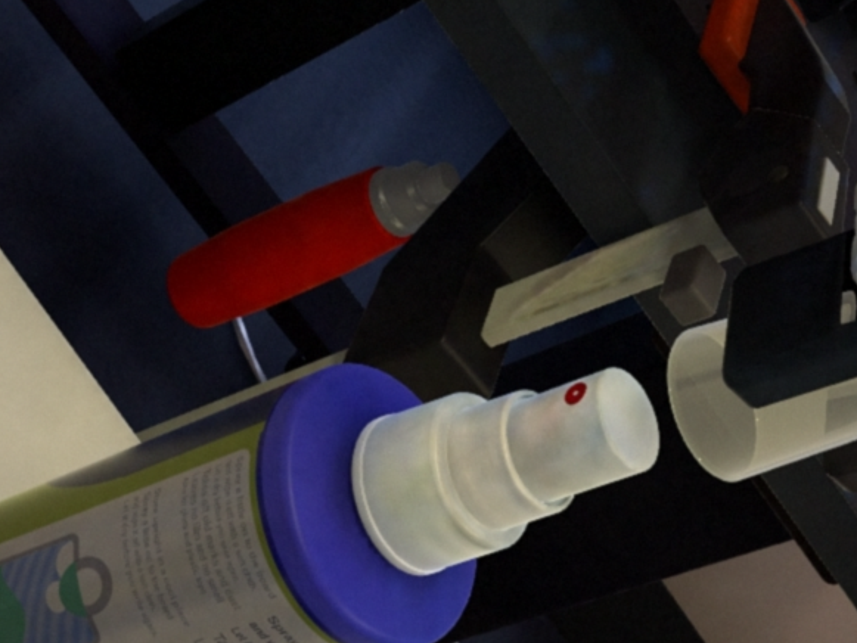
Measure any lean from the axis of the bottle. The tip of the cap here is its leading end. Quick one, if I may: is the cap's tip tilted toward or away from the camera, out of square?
Away
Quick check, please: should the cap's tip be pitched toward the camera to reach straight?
Yes
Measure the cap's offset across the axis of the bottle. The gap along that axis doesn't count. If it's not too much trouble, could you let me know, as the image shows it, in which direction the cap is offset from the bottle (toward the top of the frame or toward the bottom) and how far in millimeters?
Toward the bottom of the frame, 2.2 mm
